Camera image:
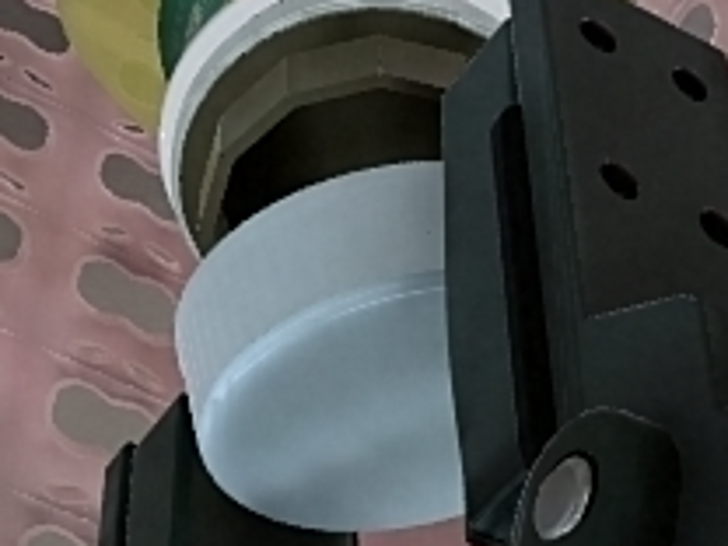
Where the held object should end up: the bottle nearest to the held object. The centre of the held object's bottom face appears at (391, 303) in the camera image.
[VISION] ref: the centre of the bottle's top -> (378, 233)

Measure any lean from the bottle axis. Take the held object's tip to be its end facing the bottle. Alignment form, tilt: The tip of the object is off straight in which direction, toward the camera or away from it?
The tip is off straight by 19° toward the camera.
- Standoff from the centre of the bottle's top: 8.8 mm
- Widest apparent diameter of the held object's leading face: 432 px
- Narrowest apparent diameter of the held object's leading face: 254 px

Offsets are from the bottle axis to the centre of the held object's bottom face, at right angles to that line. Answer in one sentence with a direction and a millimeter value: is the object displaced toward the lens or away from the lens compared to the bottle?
It is displaced 2.1 mm away from the lens.

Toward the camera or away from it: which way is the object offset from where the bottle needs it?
Away
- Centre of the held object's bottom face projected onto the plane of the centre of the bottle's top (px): (385, 250)

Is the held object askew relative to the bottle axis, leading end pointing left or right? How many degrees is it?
Left, 7°

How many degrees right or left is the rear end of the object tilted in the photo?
7° right.
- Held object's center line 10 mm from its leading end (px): (413, 393)
